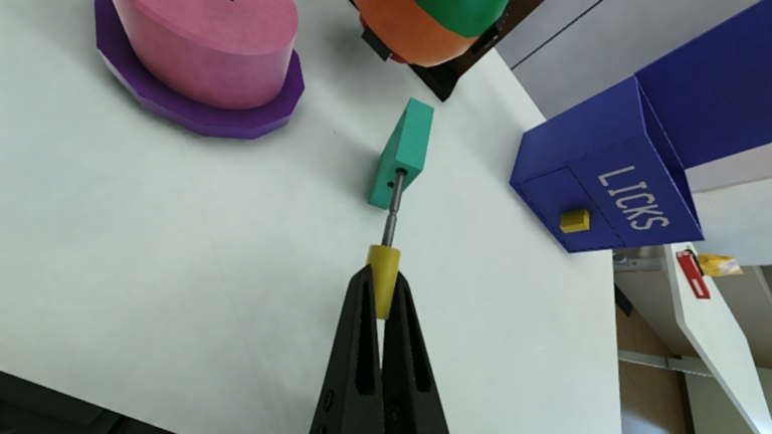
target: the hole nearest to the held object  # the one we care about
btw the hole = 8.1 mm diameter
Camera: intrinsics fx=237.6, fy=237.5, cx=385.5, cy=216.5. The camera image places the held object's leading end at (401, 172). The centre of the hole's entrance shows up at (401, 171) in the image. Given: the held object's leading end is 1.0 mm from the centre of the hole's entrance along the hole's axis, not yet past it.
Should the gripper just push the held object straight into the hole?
No. Tilt the held object's back end 7° closer to the camera, pivoting on its leading end. Then slide it straight in.
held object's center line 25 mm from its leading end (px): (393, 210)
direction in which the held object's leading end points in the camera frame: [0.20, -0.94, 0.28]
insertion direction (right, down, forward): [0.21, -0.89, 0.40]
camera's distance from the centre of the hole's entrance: 14.9 cm
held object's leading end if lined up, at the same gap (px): (401, 173)
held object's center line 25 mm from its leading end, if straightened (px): (393, 208)
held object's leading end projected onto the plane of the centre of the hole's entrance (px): (401, 171)
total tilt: 7°
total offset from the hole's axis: 0.7 mm
